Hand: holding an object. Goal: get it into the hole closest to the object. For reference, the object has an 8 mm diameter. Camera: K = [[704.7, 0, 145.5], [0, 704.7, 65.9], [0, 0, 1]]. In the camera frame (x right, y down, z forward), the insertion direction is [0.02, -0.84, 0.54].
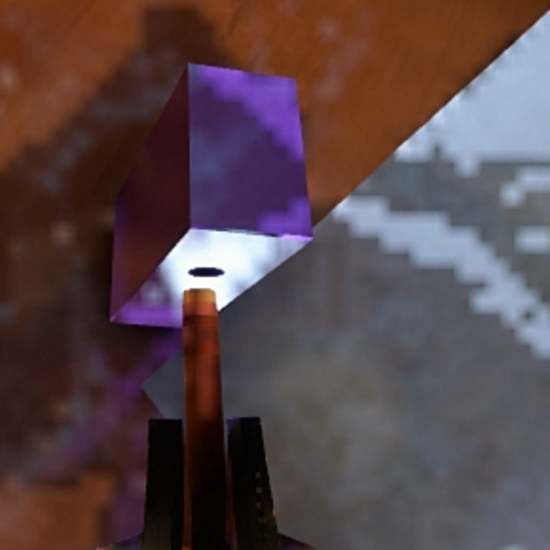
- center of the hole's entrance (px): [206, 272]
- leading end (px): [199, 291]
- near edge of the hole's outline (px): [206, 266]
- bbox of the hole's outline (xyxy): [186, 266, 225, 278]
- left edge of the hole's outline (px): [186, 272]
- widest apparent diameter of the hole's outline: 38 px
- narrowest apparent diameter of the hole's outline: 11 px
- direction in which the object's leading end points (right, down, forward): [0.00, -0.85, 0.53]
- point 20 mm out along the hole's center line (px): [208, 364]
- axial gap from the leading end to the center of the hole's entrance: 0.005 m
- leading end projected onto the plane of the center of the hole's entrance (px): [198, 271]
